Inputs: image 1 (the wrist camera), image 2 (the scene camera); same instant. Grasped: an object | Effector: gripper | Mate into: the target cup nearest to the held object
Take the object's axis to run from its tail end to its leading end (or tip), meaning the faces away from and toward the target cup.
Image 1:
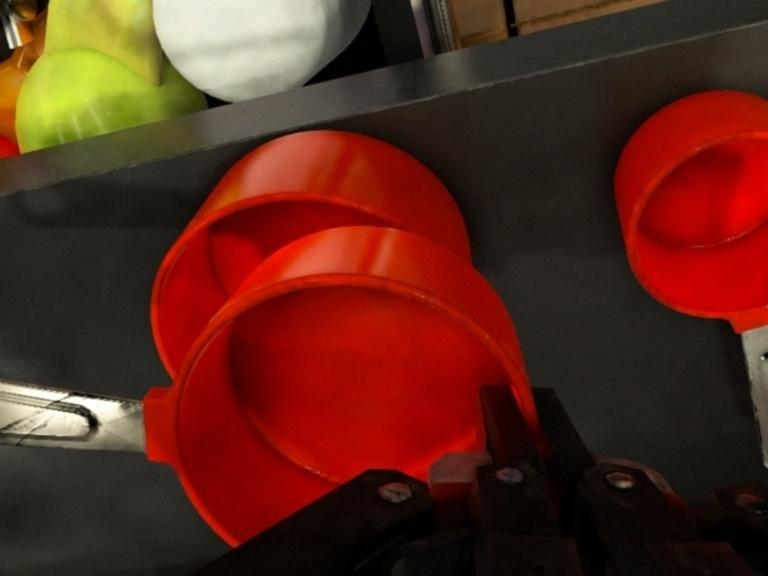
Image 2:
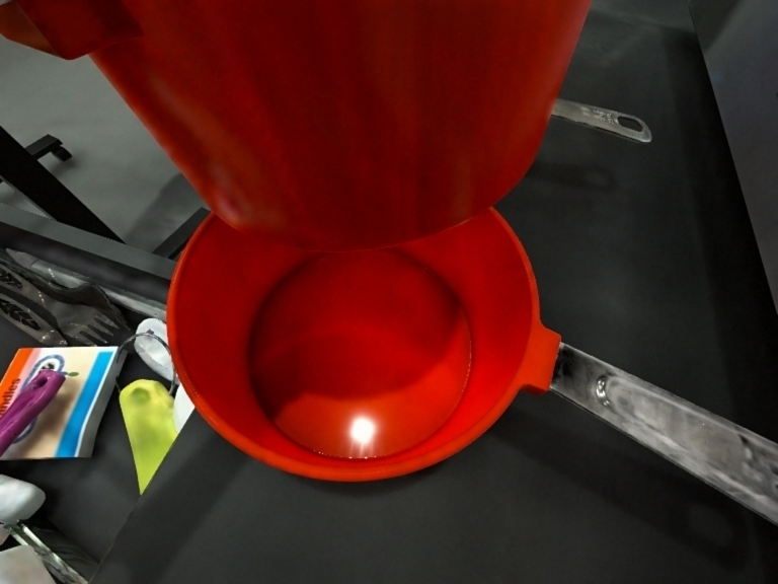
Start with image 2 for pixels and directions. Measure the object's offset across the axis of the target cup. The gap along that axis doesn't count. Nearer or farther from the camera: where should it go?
nearer

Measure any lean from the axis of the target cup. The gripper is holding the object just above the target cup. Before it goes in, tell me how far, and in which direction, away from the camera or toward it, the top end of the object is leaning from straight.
6 degrees, away from the camera

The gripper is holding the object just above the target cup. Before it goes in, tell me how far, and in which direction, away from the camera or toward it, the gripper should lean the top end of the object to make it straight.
6 degrees, toward the camera

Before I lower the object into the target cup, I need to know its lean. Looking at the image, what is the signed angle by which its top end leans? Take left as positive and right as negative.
9°

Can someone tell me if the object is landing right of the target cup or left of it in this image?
It's landing right of it.
